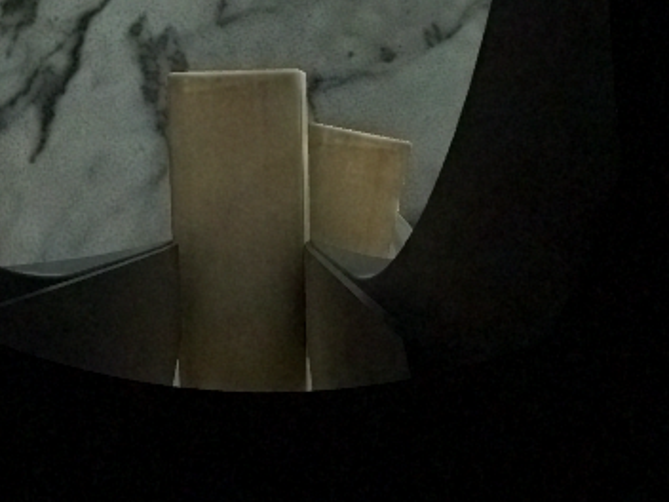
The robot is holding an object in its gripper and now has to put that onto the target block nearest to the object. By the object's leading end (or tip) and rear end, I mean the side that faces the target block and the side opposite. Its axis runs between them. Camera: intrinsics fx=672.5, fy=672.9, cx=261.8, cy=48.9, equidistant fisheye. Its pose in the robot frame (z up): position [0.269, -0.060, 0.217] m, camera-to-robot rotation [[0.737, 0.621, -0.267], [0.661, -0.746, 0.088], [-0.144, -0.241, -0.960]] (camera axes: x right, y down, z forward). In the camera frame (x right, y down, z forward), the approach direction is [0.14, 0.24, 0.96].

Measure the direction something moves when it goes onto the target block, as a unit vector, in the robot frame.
[0.00, 0.00, -1.00]
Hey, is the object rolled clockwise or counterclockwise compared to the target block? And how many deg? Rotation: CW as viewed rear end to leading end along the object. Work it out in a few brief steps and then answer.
Across its leading end, its midline runs from (190, 259) to (310, 260)
Matched to the target block, that would run from (191, 246) to (309, 274)
So it's rolled about 13° counterclockwise
=> counterclockwise, 13 degrees
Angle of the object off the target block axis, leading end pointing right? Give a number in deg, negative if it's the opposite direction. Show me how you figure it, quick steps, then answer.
Leading end at (249, 260)
10 mm back along its center line: (241, 273)
If it were straight, that would be at (241, 263)
The difference has a component of 0.4 px right
At about 5.27 px/mm, that's 0.4 / 5.27 = 0.1 mm
Its rear end leans asin(0.1 / 10) = 1° that way, so its leading end points left
=> -1
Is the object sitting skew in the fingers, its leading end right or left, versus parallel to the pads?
right
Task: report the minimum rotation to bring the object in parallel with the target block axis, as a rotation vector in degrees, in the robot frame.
[-7, -7, 0]
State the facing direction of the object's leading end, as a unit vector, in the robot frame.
[-0.12, 0.12, -0.98]
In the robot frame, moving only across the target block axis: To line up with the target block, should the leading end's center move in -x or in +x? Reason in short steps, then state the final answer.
Move right ≈ 13.9 mm, along [0.74, 0.67, 0.00]
Move down in the image ≈ 8.7 mm, along [0.67, -0.74, 0.00]
x: 13.9 × 0.74 + 8.7 × 0.67 = 16.1 mm
=> +x
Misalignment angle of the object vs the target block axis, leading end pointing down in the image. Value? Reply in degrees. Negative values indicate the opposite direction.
-10
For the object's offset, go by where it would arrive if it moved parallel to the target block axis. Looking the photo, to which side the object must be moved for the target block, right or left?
Right
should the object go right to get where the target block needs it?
yes
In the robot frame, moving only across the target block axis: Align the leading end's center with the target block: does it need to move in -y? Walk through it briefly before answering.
Move right ≈ 13.9 mm, along [0.74, 0.67, 0.00]
Move down in the image ≈ 8.7 mm, along [0.67, -0.74, 0.00]
y: 13.9 × 0.67 + 8.7 × -0.74 = 2.9 mm
=> no
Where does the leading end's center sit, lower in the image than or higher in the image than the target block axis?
higher
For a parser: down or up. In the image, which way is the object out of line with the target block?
up
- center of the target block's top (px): (324, 292)
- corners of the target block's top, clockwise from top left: (307, 119), (414, 141), (338, 457), (232, 431)
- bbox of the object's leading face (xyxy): [185, 71, 312, 427]
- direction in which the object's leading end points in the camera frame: [0.13, 0.07, 0.99]
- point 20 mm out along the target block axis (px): (318, 304)
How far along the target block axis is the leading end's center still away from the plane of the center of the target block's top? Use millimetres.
Unclear when looking along the axis: roughly 10 to 26 mm. A look from the side would help.
